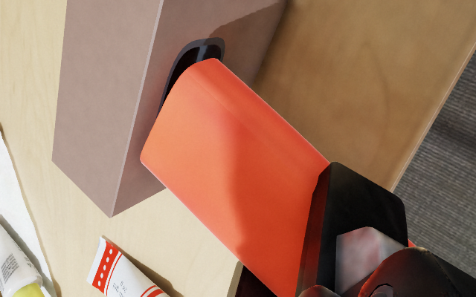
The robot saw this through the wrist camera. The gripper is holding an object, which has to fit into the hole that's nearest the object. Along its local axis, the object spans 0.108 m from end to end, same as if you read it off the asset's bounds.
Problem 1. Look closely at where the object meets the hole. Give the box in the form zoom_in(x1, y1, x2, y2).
zoom_in(60, 0, 340, 280)
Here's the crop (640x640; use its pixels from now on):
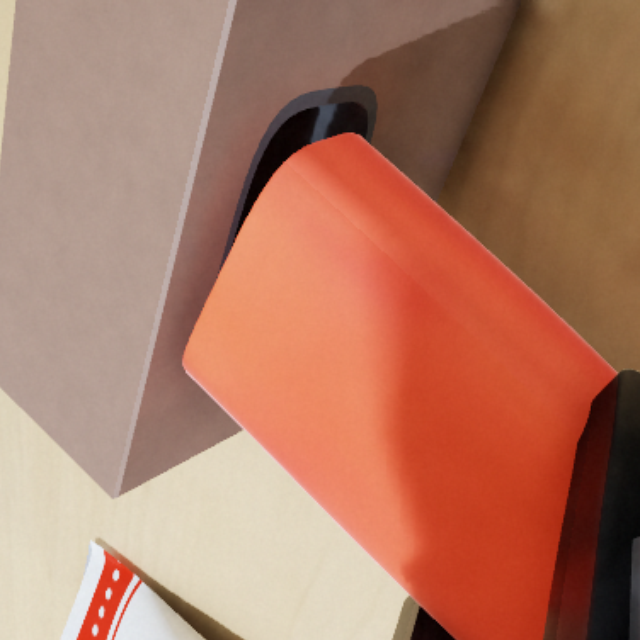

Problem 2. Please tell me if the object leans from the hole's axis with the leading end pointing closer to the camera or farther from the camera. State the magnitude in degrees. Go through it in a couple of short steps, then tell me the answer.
If it were straight, the object would be seen about 60° from end-on
It's seen about 70° from end-on
Its tail end leans 70 - 60 = 10° farther from the camera, so its leading end points closer to the camera
=> Closer, 10°

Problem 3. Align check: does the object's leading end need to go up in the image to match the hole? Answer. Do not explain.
Yes

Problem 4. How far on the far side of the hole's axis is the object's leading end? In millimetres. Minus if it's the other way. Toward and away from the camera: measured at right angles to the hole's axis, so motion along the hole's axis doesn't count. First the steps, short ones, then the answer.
Leading end at x=266, y=256, hole at x=286, y=241
Gap along the axis ≈ 3.5 mm
Pushed straight in, it lands at x=247, y=241
Its miss has a component of 30.4 px closer to the camera
Scale that way ≈ 3.7 px/mm
Offset = 30.4 / 3.7 = 8.2 mm
=> -8.2

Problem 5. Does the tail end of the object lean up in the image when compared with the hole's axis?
No

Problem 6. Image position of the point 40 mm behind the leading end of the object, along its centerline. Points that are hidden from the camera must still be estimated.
x=488, y=466

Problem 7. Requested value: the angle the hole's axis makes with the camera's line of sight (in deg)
61°

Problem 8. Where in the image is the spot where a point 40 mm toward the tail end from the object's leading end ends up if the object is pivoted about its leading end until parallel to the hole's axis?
x=502, y=442

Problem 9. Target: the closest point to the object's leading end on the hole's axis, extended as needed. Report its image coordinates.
x=304, y=254
